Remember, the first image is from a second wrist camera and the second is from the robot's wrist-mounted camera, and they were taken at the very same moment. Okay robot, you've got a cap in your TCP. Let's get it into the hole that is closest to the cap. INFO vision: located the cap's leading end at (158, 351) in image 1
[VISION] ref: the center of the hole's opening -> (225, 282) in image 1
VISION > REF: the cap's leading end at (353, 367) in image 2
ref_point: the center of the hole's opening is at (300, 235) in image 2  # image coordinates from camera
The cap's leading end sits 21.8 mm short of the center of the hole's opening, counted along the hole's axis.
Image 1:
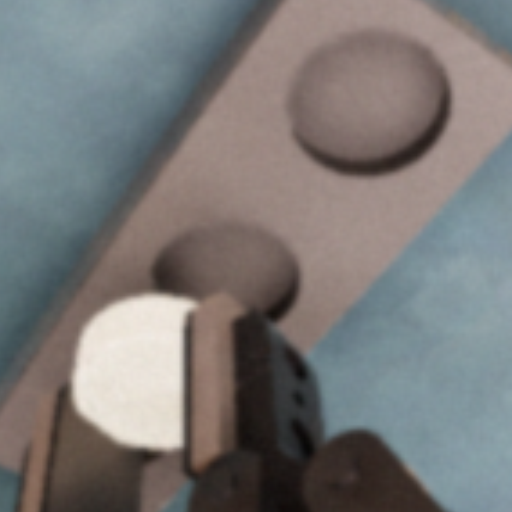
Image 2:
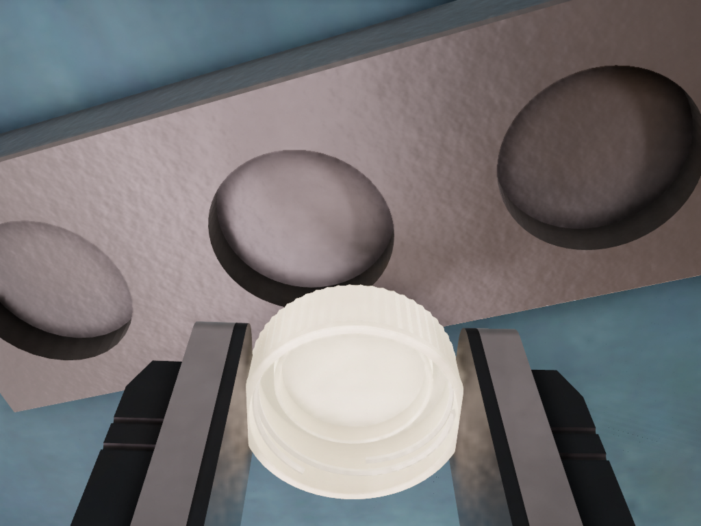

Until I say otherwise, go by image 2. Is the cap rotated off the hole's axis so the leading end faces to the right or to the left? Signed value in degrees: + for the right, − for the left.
-3

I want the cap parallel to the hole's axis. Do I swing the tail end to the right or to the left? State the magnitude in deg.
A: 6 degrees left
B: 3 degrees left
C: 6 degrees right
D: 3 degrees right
B

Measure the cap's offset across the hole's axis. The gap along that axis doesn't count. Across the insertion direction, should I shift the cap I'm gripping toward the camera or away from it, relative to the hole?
I should shift it toward the camera.

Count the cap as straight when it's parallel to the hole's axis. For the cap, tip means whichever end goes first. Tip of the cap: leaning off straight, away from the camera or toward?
Away

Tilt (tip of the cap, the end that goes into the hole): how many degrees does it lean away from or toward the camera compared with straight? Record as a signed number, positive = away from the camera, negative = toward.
4°

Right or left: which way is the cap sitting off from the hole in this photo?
right

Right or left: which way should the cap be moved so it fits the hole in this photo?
left
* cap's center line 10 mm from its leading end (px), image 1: (157, 391)
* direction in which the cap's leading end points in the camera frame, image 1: [0.03, -0.77, 0.64]
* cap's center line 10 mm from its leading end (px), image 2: (353, 414)
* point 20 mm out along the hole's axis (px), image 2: (284, 310)
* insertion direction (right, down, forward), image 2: [0.06, -0.55, 0.83]
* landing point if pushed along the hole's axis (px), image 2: (360, 280)
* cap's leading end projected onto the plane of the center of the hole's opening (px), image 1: (160, 282)
